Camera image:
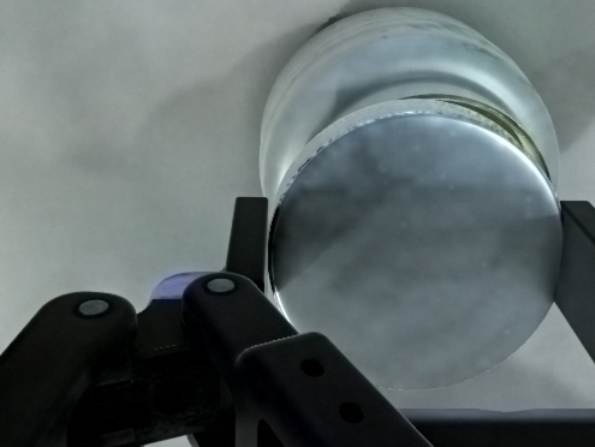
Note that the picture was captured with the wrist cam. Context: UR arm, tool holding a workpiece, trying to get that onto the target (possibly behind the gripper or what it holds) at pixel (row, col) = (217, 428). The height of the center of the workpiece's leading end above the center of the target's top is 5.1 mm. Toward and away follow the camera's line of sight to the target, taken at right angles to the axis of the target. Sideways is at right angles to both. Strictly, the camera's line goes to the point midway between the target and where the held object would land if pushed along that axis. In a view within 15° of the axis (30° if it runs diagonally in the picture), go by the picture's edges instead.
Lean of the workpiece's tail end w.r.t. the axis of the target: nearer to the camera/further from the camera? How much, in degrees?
3.9 deg nearer
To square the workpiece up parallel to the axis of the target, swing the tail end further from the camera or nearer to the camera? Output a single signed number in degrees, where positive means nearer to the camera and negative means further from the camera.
-3.9
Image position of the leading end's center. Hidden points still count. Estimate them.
(409, 236)
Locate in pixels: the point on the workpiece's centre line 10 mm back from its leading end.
(416, 253)
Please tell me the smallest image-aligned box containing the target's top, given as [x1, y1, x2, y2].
[301, 93, 552, 328]
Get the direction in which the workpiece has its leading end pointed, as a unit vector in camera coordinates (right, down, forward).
[-0.02, -0.25, 0.97]
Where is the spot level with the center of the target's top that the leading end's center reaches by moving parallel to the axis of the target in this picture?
(406, 227)
